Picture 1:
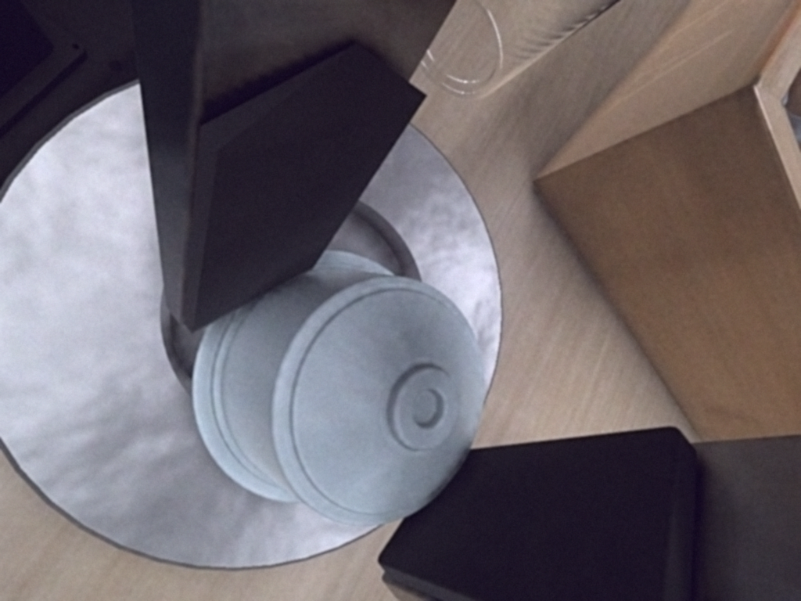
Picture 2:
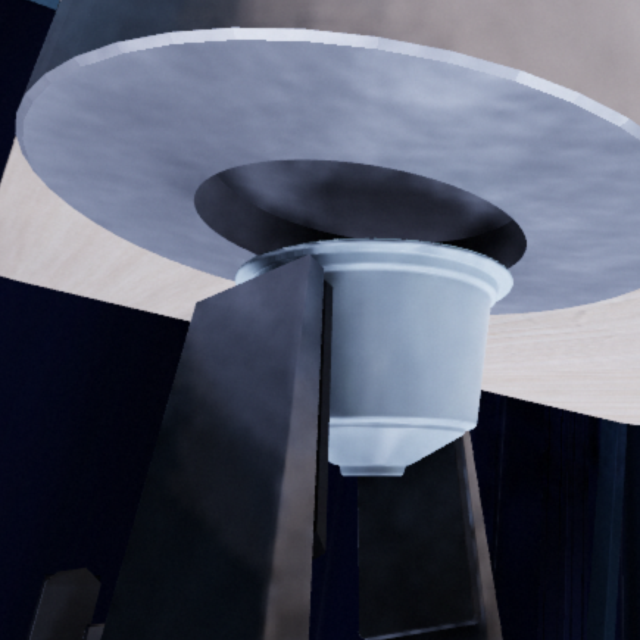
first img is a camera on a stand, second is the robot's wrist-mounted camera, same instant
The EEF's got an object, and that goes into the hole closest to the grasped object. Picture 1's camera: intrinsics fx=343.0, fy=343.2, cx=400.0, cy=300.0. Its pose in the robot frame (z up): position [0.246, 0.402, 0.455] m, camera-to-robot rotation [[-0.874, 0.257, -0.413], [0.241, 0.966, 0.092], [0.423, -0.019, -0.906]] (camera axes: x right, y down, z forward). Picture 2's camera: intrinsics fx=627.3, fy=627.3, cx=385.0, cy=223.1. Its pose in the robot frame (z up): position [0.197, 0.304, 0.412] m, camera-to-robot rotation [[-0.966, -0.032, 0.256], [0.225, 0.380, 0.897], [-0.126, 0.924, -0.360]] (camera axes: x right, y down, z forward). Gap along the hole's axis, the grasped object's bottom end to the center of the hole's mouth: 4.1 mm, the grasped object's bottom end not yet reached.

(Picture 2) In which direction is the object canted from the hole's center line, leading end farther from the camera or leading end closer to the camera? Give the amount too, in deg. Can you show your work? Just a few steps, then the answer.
If it were straight, the object would be seen about 74° from end-on
It's seen about 73° from end-on
Its rear end leans 74 - 73 = 1° closer to the camera, so its leading end points farther from the camera
Answer: farther, 1°
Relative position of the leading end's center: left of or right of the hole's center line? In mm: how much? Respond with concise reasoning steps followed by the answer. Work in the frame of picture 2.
Leading end at (374, 280), hole at (359, 236)
Gap along the axis ≈ 4.1 mm
Pushed straight in, it lands at (377, 261)
Its miss has a component of 20.6 px right
Scale that way ≈ 5.18 px/mm
Offset = 20.6 / 5.18 = 4.0 mm
Answer: right, 4.0 mm
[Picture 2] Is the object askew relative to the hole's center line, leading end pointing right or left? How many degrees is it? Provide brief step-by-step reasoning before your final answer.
Leading end at (374, 280)
30 mm back along its center line: (372, 438)
If it were straight, that would be at (352, 437)
The difference has a component of 19.8 px right
At about 5.46 px/mm, that's 19.8 / 5.46 = 3.6 mm
Its rear end leans asin(3.6 / 30) = 7° that way, so its leading end points left
Answer: left, 7°
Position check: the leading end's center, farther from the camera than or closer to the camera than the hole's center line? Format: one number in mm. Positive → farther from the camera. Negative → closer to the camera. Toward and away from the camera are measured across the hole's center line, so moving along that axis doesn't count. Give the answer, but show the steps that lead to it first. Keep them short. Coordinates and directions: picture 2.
Leading end at (374, 280), hole at (359, 236)
Gap along the axis ≈ 4.1 mm
Pushed straight in, it lands at (377, 261)
Its miss has a component of 22.0 px farther from the camera
Scale that way ≈ 1.65 px/mm
Offset = 22.0 / 1.65 = 13.3 mm
Answer: 13.3
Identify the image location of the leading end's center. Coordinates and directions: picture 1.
(333, 371)
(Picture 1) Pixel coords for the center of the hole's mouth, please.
(313, 311)
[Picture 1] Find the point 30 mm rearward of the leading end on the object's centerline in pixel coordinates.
(404, 399)
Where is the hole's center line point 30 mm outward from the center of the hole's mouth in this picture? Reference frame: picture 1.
(351, 314)
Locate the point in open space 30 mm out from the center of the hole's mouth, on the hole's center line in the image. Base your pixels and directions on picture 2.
(334, 404)
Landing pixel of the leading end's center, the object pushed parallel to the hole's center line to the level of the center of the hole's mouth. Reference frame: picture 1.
(328, 368)
